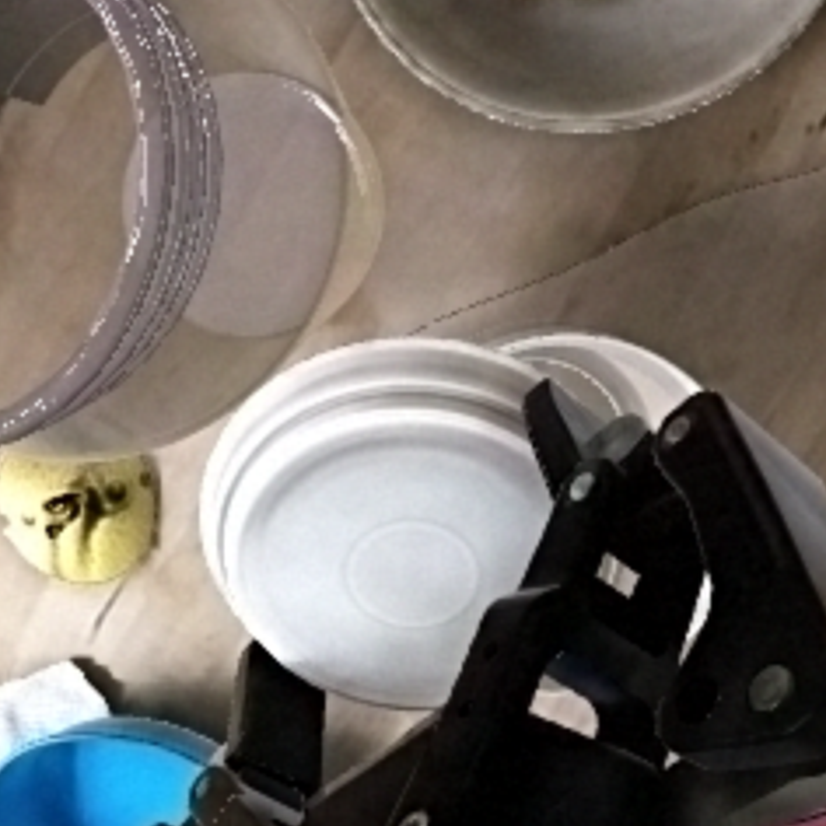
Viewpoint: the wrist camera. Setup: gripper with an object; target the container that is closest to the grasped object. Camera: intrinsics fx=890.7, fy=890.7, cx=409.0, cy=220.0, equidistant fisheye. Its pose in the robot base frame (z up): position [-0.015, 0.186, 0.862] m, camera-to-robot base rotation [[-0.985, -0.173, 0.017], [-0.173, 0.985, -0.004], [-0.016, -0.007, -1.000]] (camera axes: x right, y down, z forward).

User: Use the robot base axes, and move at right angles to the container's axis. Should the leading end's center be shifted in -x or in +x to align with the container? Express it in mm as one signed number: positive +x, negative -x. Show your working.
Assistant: Move right ≈ 34.2 mm, along [-0.92, -0.39, 0.00]
Move away from the camera ≈ 8.8 mm, along [-0.39, 0.92, 0.00]
x: 34.2 × -0.92 + 8.8 × -0.39 = -34.9 mm
Final answer: -34.9
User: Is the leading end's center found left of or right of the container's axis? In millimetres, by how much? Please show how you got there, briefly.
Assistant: Leading end at (417, 544), container at (566, 527)
Gap along the axis ≈ 12.4 mm
Pushed straight on, it lands at (417, 526)
Its miss has a component of 145.1 px left
Scale that way ≈ 4.25 px/mm
Offset = 145.1 / 4.25 = 34.1 mm
Final answer: 34.1 mm left
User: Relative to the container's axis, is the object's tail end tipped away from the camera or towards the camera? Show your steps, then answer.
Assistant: If it were straight, the object would be seen about 20° from end-on
It's seen about 33° from end-on
Its tail end leans 33 - 20 = 13° away from the camera, so its leading end points towards the camera
Final answer: away
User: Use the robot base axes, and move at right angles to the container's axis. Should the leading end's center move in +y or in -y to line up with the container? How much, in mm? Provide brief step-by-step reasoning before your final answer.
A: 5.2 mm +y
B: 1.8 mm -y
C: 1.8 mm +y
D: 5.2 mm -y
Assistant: Move right ≈ 34.2 mm, along [-0.92, -0.39, 0.00]
Move away from the camera ≈ 8.8 mm, along [-0.39, 0.92, 0.00]
y: 34.2 × -0.39 + 8.8 × 0.92 = -5.2 mm
Final answer: D
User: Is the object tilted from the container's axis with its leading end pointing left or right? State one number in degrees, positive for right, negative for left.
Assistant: 4
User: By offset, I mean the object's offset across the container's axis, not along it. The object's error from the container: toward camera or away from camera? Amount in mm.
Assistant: Toward camera, 8.8 mm.
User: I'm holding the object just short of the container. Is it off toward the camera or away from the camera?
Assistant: It's off toward the camera.
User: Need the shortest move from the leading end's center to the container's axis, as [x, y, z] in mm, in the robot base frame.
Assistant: [-34.9, -5.2, 0.0]
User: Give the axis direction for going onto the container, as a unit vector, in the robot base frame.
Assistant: [0.00, 0.00, -1.00]
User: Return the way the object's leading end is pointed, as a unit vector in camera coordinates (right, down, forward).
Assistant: [0.04, -0.21, 0.98]
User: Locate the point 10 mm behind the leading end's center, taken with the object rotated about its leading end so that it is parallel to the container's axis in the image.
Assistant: (416, 560)
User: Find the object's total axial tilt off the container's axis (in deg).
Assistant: 13
